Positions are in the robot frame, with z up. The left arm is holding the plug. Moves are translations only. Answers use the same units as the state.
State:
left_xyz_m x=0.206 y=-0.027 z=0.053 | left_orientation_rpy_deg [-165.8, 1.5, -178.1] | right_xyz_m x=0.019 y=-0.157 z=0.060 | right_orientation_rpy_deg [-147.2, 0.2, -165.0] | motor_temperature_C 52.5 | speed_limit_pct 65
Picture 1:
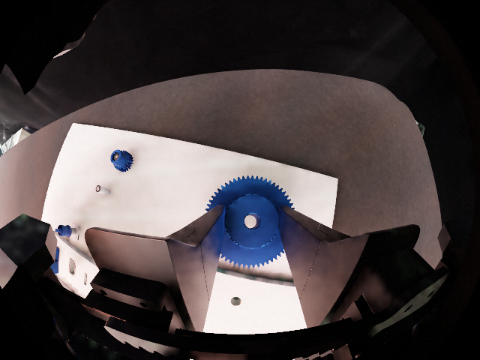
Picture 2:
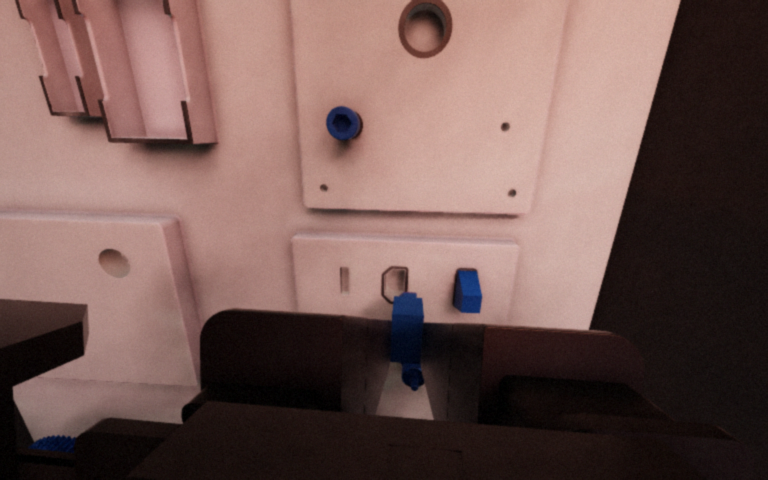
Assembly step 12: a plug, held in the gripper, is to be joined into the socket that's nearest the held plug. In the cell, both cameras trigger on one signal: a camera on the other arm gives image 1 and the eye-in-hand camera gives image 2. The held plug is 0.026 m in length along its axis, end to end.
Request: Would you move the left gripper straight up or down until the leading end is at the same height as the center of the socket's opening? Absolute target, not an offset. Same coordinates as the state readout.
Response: x=0.206 y=-0.027 z=0.032
